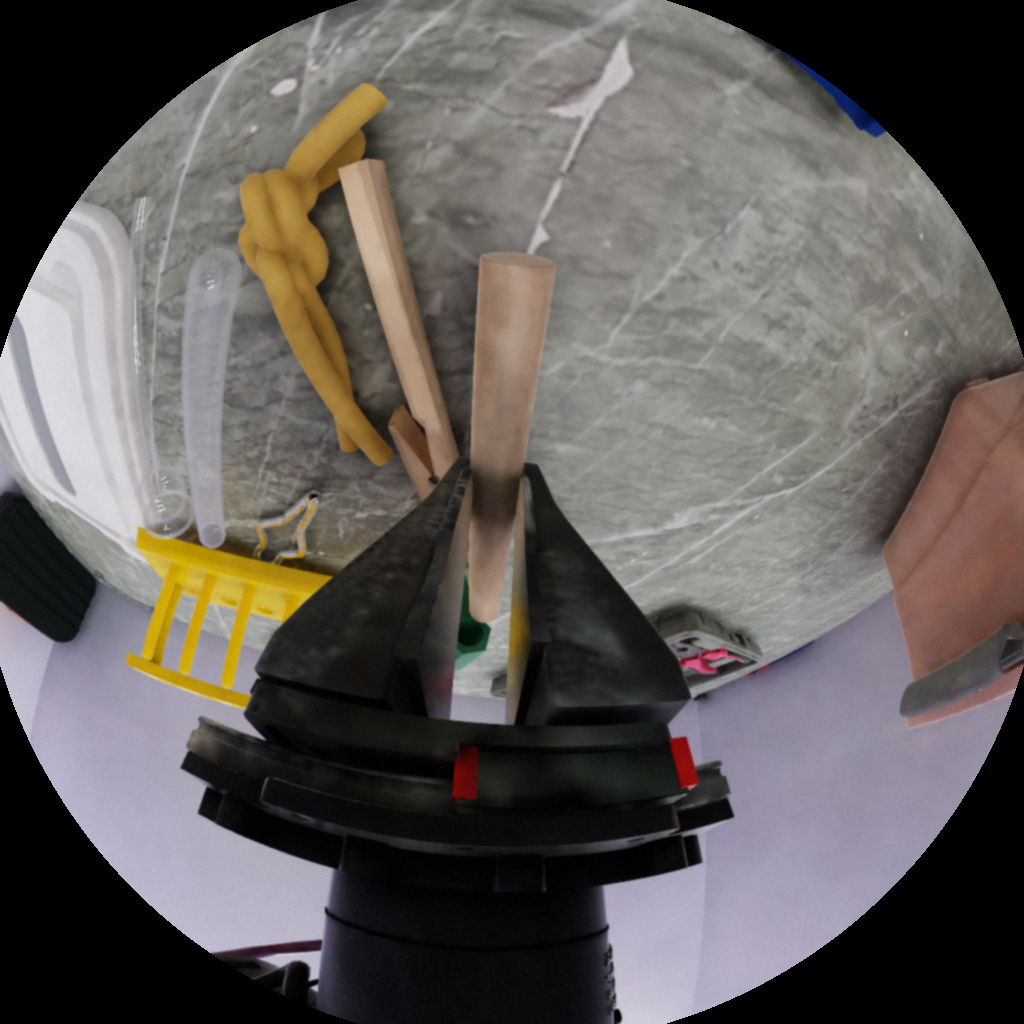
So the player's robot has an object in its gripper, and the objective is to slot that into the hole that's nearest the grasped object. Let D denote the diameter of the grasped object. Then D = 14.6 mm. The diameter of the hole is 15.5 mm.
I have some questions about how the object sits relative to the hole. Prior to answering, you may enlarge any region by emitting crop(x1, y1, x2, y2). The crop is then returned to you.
crop(410, 560, 560, 710)
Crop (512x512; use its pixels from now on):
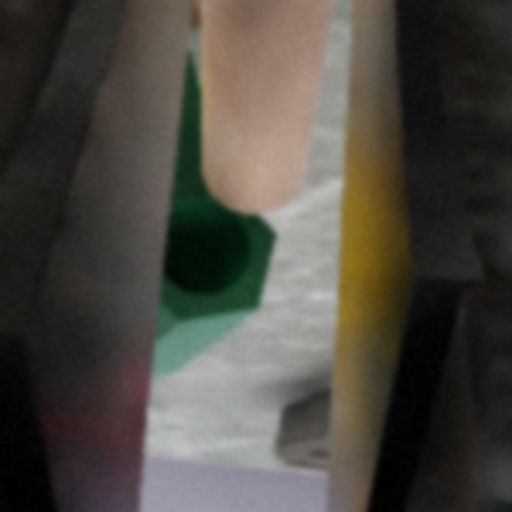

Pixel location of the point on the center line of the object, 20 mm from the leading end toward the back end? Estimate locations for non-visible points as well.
(259, 103)

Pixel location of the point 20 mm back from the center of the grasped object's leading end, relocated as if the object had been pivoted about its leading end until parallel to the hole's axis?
(307, 109)

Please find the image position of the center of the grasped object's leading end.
(253, 167)

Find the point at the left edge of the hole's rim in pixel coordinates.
(150, 236)

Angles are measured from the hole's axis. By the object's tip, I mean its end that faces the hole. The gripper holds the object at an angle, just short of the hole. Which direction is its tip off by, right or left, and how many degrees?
Right, 18 degrees

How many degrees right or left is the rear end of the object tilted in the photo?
18° left.

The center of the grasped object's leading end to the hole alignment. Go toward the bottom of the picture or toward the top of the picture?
Down

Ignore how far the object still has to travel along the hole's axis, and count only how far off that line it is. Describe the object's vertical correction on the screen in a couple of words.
Move it down

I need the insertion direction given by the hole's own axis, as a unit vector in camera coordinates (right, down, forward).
[-0.41, 0.58, 0.70]

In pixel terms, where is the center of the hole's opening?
(201, 245)

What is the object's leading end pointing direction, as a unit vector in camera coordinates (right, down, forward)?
[-0.10, 0.64, 0.77]

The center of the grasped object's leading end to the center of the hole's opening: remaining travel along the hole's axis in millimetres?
14.1 mm

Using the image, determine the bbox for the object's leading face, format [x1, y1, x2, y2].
[202, 121, 305, 214]

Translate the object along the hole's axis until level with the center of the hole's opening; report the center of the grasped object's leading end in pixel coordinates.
(221, 202)

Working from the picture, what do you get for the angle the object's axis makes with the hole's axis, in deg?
18
